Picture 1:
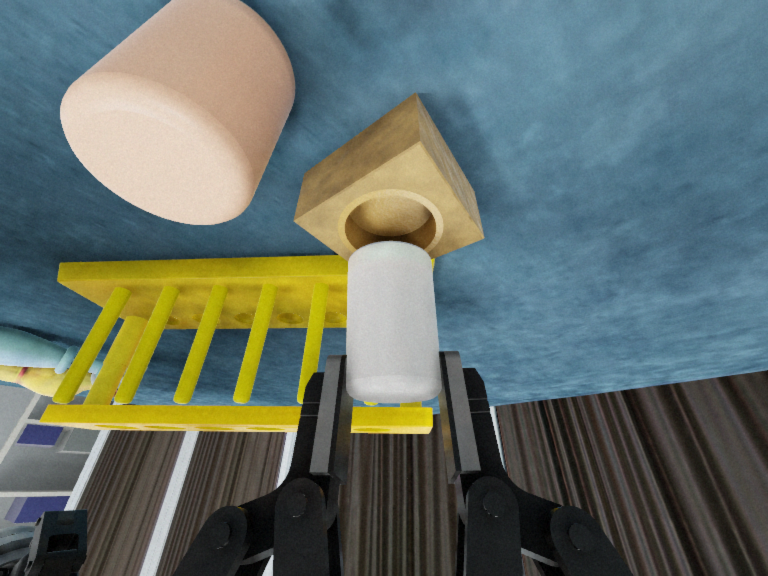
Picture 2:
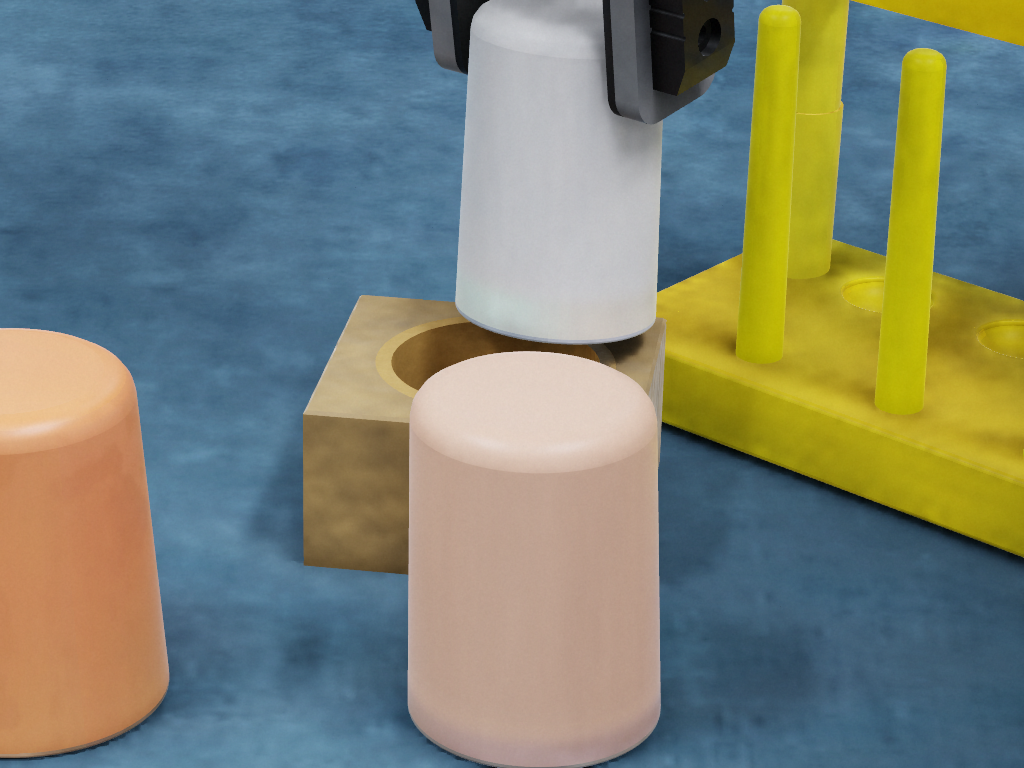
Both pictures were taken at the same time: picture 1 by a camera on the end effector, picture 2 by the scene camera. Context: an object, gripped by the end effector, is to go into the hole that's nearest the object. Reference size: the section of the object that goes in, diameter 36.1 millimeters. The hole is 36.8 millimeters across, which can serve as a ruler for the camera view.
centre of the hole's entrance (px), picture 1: [390, 231]
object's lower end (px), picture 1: [389, 265]
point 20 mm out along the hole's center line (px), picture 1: [390, 272]
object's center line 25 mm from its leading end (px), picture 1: [390, 318]
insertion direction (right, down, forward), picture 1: [0.01, -0.84, 0.54]
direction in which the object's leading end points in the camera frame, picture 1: [-0.01, -0.89, 0.46]
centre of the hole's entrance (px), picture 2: [495, 362]
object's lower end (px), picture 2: [555, 311]
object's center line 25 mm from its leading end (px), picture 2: [566, 177]
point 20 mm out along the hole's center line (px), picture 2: [498, 257]
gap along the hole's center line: 5.5 mm
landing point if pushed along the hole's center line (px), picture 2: [554, 339]
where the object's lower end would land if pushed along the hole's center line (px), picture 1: [389, 255]

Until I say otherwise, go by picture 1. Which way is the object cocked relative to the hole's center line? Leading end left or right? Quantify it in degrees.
1 degree left

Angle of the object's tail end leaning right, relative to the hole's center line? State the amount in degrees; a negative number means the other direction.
1

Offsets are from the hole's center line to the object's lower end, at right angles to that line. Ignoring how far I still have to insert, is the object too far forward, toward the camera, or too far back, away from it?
It's too far back.

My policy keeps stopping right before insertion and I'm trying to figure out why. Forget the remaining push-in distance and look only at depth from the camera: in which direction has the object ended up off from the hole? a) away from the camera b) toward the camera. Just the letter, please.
a

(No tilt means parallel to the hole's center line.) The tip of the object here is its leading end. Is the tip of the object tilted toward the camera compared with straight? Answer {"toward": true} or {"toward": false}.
{"toward": true}

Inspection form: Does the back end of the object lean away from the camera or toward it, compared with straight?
The back end leans 5° away from the camera.
